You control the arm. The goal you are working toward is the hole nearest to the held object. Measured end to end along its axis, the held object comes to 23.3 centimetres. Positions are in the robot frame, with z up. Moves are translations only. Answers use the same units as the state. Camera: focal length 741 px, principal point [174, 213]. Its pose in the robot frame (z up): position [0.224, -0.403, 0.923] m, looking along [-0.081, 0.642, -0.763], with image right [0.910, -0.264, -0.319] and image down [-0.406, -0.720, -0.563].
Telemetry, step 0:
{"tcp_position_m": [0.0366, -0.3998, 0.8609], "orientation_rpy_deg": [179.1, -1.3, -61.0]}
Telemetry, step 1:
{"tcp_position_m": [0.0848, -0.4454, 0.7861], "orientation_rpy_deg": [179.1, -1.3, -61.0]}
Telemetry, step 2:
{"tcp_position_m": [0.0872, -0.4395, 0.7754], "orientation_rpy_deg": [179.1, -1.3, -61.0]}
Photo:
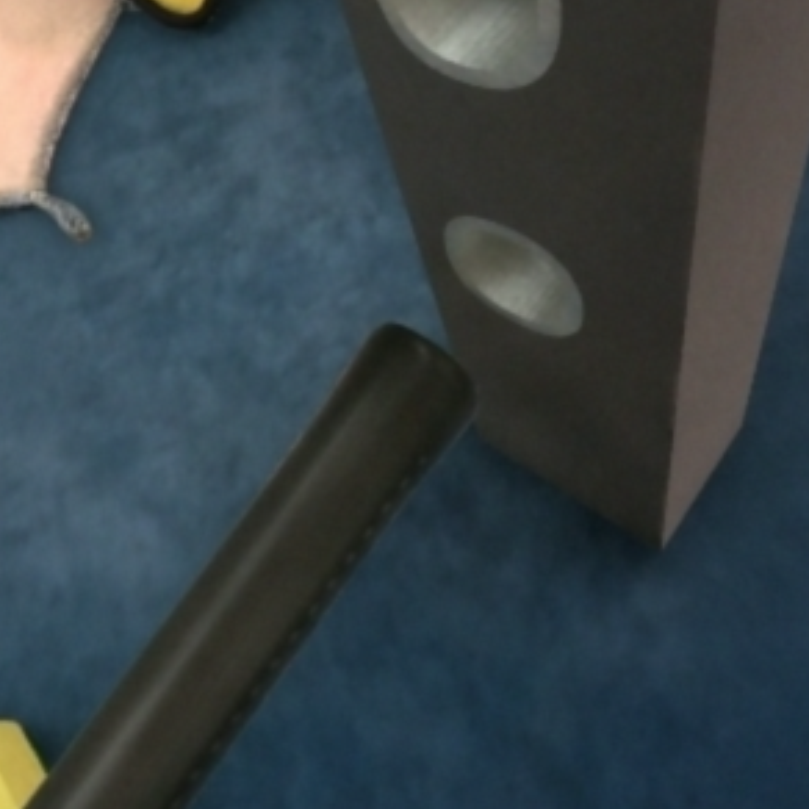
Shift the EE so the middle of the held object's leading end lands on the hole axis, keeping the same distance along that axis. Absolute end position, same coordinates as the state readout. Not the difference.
[0.0881, -0.4411, 0.7757]
